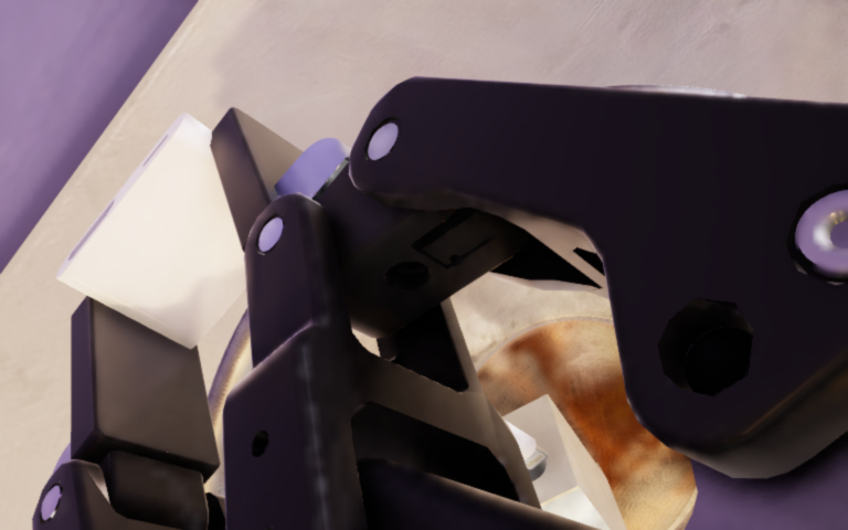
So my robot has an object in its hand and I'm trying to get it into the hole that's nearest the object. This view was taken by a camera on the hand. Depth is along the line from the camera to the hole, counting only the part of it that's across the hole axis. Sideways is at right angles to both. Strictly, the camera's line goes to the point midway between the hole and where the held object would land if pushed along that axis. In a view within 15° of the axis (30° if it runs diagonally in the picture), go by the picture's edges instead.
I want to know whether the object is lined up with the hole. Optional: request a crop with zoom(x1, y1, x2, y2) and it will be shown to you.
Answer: zoom(480, 370, 620, 510)
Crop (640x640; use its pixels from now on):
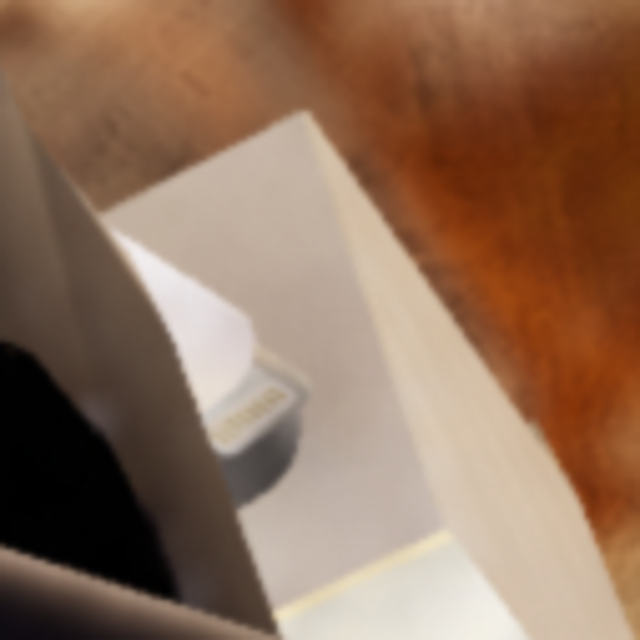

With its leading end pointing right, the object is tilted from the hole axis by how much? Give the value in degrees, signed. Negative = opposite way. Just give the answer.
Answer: 15

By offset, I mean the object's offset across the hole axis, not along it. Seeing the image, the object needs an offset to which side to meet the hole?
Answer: The left

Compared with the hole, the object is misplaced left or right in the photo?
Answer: Right

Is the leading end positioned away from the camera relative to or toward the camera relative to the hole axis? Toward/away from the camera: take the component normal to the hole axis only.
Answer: Toward
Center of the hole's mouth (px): (193, 455)
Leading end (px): (271, 421)
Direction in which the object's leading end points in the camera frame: [0.70, 0.52, 0.49]
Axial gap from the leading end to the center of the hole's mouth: 0.06 cm
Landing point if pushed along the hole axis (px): (277, 427)
